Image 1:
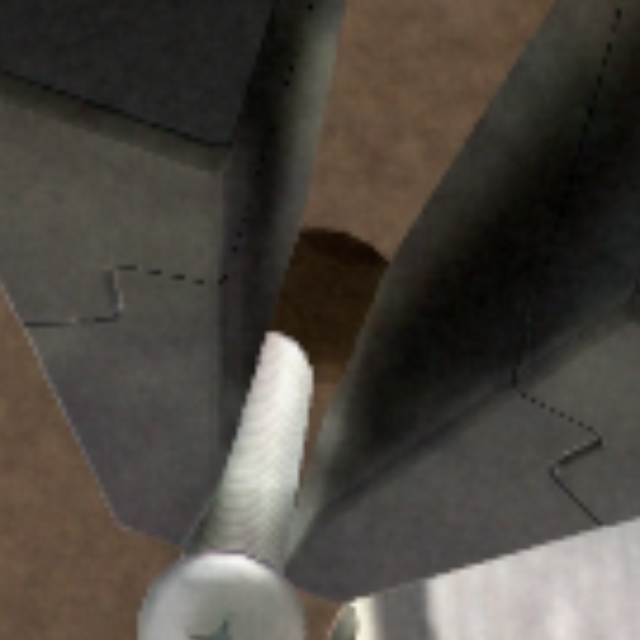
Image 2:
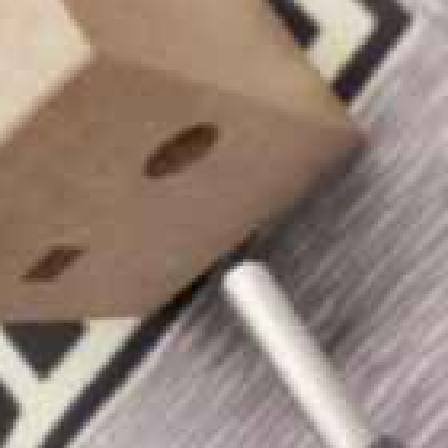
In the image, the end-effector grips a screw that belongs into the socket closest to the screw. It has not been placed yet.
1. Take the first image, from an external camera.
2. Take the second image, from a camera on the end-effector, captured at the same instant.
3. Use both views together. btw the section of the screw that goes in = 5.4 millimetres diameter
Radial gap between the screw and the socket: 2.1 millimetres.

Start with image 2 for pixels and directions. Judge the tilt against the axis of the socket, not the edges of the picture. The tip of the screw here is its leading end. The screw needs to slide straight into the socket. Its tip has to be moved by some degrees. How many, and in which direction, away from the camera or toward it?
6 degrees, toward the camera.
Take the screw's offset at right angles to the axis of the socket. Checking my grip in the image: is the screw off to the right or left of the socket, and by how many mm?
Left, 2.1 mm
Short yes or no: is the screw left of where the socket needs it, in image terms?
Yes
